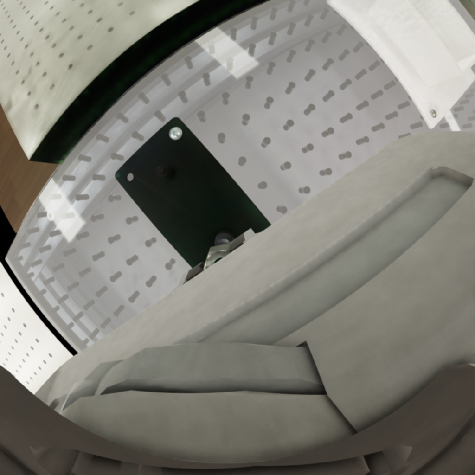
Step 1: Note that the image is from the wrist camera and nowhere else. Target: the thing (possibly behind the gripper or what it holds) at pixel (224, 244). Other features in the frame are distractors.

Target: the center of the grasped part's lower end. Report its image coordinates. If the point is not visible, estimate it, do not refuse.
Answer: (223, 260)
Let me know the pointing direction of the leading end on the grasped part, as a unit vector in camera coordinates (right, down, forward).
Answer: [-0.04, -0.27, 0.96]
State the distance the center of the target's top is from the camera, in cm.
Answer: 16.8 cm
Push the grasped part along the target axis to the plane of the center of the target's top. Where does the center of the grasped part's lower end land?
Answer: (224, 247)
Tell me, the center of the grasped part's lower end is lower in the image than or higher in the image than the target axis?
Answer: Lower
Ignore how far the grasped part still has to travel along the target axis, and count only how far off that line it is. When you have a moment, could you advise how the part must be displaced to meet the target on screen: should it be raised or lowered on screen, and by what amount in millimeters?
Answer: Raised, 2 mm
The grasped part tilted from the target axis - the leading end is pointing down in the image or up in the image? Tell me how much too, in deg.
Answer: Can't tell exactly from this view: probably between 36 degrees up and 1 degree down. I'd look again from closer, or from another side.
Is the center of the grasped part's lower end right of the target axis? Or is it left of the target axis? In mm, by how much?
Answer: 0 mm
